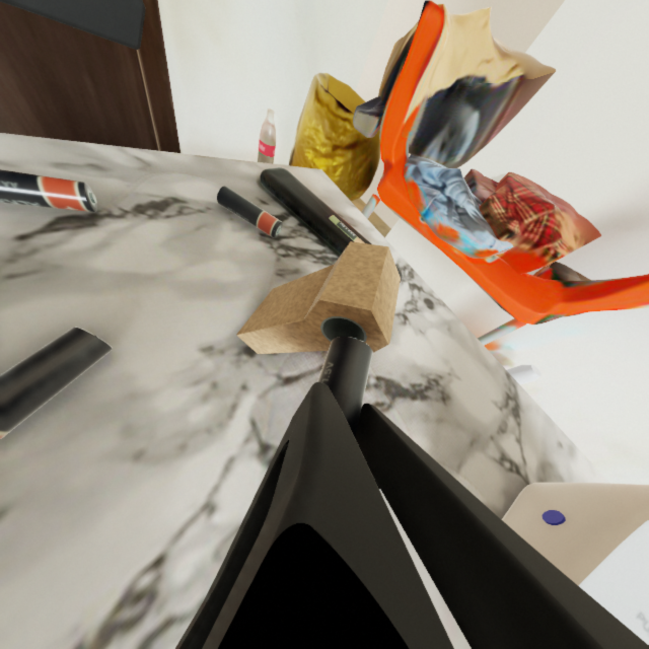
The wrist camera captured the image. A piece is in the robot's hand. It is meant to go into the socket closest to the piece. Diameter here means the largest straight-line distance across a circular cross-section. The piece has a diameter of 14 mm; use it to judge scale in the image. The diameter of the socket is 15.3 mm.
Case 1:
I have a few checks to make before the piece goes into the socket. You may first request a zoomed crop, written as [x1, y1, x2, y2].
[300, 300, 440, 440]
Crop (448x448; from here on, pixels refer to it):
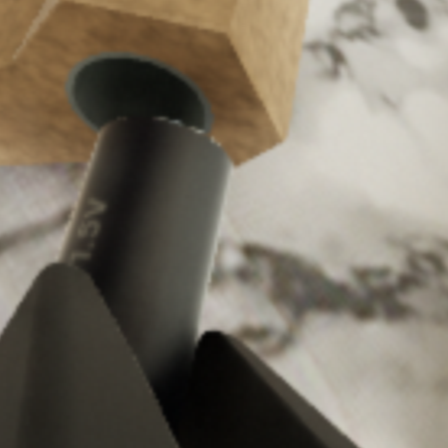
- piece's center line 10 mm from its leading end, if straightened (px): [139, 234]
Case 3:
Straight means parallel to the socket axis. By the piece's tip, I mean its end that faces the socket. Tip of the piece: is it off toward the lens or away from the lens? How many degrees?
Toward the lens, 7.7°
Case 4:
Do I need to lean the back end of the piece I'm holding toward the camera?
Yes.
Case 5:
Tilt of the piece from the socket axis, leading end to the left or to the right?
left
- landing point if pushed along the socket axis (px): [177, 108]
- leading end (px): [165, 149]
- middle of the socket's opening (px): [137, 106]
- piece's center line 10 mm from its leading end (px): [140, 240]
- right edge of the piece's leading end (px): [232, 170]
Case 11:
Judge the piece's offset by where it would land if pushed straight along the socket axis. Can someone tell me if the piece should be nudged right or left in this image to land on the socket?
It should be nudged left.
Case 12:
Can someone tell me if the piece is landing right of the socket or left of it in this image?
It's landing right of it.
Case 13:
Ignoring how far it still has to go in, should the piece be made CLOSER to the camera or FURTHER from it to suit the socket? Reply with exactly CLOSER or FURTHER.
FURTHER
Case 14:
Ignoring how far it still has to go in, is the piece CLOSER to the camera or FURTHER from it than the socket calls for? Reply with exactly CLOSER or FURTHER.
CLOSER
